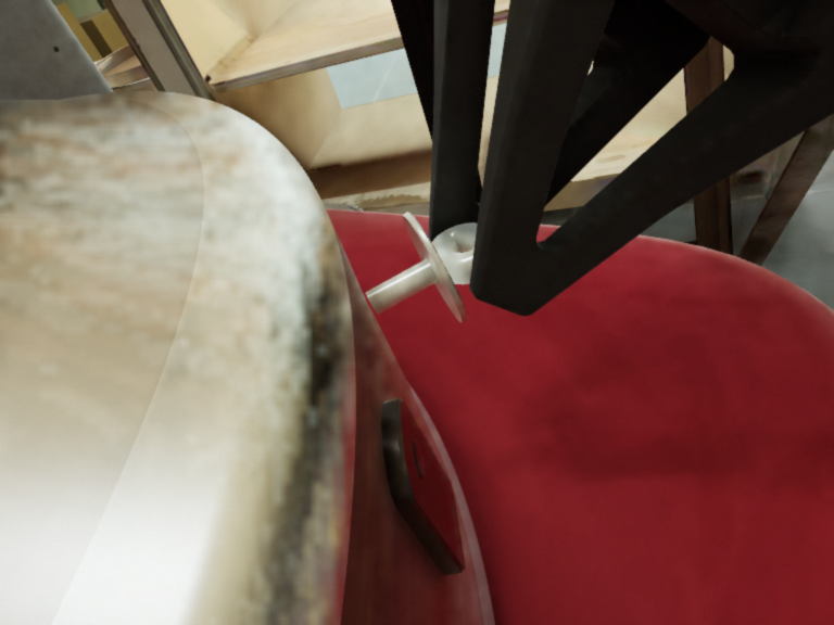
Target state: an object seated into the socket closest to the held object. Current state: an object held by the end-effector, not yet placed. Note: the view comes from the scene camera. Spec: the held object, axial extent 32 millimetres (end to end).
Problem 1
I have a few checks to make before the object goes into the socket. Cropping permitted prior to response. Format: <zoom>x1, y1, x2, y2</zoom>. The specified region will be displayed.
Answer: <zoom>330, 200, 500, 370</zoom>
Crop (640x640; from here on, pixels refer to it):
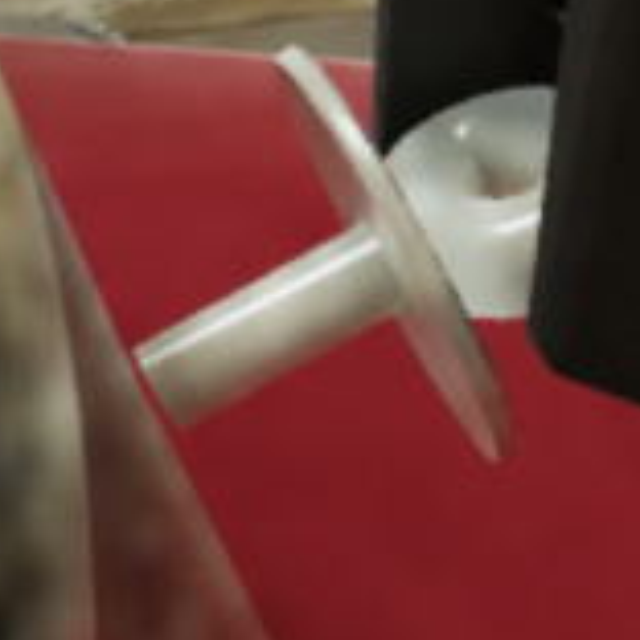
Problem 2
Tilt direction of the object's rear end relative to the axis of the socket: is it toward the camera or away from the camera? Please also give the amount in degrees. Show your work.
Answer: Leading end at (156, 390)
20 mm back along its center line: (457, 225)
If it were straight, that would be at (466, 250)
The difference has a component of 3.0 px toward the camera
At about 2.99 px/mm, that's 3.0 / 2.99 = 1.0 mm
Its rear end leans asin(1.0 / 20) = 3° that way, so its leading end points away from the camera
Answer: Toward, 3°
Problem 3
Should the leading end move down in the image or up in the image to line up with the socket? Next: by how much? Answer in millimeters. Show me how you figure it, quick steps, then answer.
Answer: Leading end at (156, 390), socket at (166, 452)
Gap along the axis ≈ 1.0 mm
Pushed straight in, it lands at (141, 397)
Its miss has a component of 60.3 px up in the image
Scale that way ≈ 17.32 px/mm
Offset = 60.3 / 17.32 = 3.5 mm
Answer: Down, 3.5 mm
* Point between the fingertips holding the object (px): (541, 306)
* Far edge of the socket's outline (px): (166, 451)
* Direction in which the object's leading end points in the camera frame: [-0.87, 0.48, -0.02]
